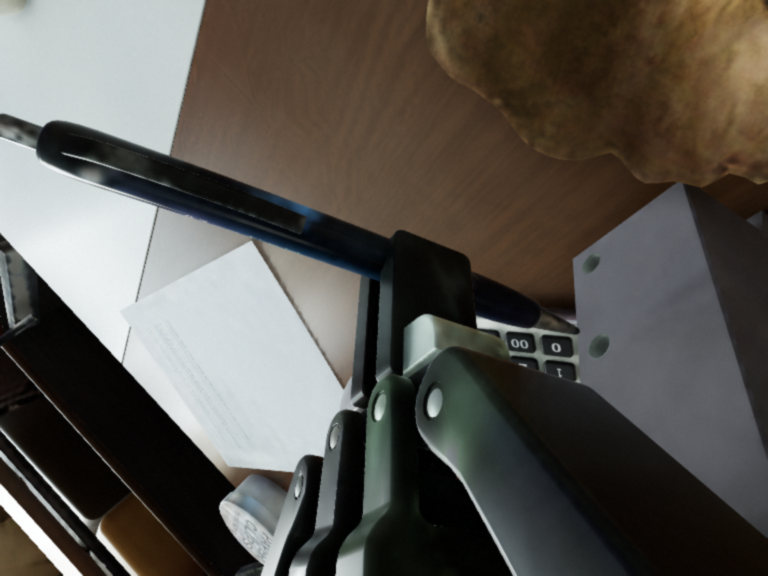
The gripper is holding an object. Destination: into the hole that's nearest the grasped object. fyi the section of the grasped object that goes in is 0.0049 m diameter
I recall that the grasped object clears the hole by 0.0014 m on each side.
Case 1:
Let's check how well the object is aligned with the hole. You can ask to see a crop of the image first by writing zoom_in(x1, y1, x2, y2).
zoom_in(500, 260, 660, 420)
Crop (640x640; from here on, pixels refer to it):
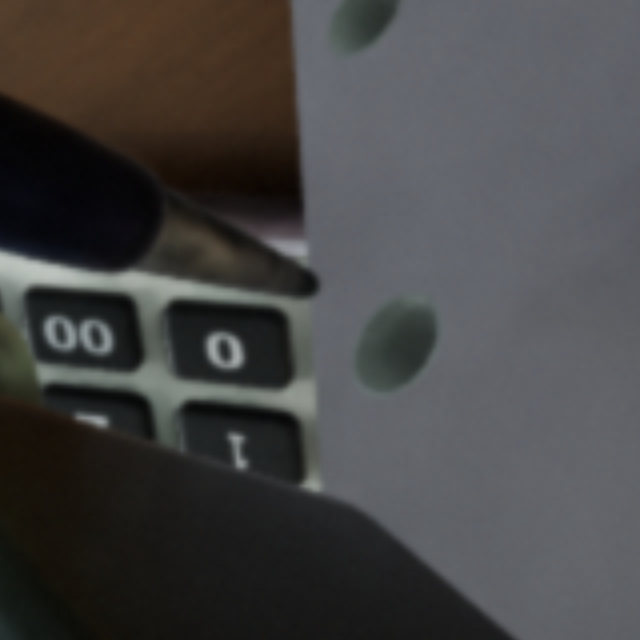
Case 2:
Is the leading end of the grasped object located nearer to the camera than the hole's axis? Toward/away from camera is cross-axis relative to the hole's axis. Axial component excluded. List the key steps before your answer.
Leading end at (313, 287), hole at (395, 344)
Gap along the axis ≈ 9.7 mm
Pushed straight in, it lands at (414, 342)
Its miss has a component of 15.5 px nearer to the camera
Scale that way ≈ 9.12 px/mm
Offset = 15.5 / 9.12 = 1.7 mm
Final answer: yes
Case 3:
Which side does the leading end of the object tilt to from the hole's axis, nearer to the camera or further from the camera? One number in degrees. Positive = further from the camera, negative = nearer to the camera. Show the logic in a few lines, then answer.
Leading end at (313, 287)
20 mm back along its center line: (97, 209)
If it were straight, that would be at (92, 167)
The difference has a component of 20.9 px nearer to the camera
At about 7.27 px/mm, that's 20.9 / 7.27 = 2.9 mm
Its tail end leans asin(2.9 / 20) = 8° that way, so its leading end points further from the camera
Final answer: 8
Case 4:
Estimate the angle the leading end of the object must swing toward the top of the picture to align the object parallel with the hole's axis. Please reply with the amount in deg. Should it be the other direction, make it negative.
-7
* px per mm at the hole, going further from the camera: 9.0
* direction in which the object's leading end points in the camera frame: [0.88, 0.30, 0.36]
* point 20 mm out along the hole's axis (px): (184, 229)
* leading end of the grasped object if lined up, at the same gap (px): (295, 290)
